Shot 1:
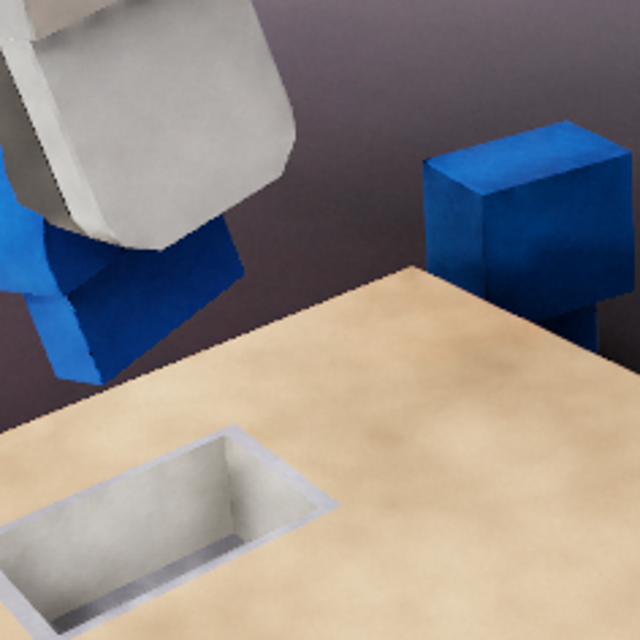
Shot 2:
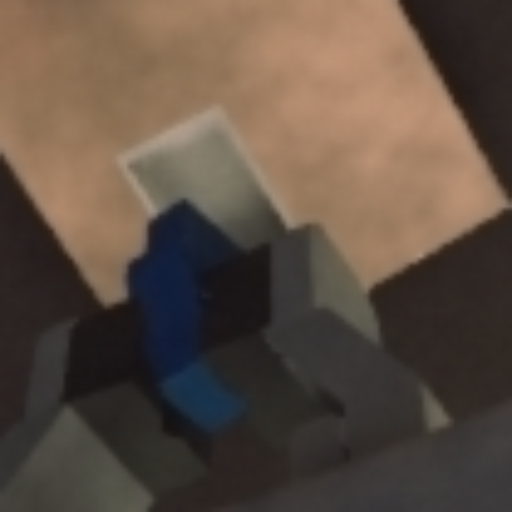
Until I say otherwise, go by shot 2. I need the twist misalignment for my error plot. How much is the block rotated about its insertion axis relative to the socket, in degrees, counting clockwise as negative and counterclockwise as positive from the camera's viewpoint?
12°
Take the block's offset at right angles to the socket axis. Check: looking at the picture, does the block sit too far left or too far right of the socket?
Too far left
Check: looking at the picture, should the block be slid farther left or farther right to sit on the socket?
Farther right
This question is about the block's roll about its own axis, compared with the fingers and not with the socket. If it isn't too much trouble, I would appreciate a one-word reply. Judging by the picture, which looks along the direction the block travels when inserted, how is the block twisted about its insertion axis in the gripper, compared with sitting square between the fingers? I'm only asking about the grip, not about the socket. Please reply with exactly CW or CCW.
CCW
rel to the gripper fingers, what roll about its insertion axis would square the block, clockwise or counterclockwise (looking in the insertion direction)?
clockwise
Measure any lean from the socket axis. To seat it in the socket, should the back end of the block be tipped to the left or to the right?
right
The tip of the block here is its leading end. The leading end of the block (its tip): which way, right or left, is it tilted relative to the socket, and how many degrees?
Right, 7°
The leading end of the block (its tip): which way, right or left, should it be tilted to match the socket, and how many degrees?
Left, 7°
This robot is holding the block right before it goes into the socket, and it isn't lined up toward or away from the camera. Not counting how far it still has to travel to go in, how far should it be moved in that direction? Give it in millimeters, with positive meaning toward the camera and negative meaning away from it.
-2.4 mm
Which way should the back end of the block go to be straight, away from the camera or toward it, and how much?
Toward the camera, 14 degrees.
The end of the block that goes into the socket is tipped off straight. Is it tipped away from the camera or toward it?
toward
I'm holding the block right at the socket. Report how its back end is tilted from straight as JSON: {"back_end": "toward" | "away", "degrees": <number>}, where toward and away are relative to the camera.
{"back_end": "away", "degrees": 14}
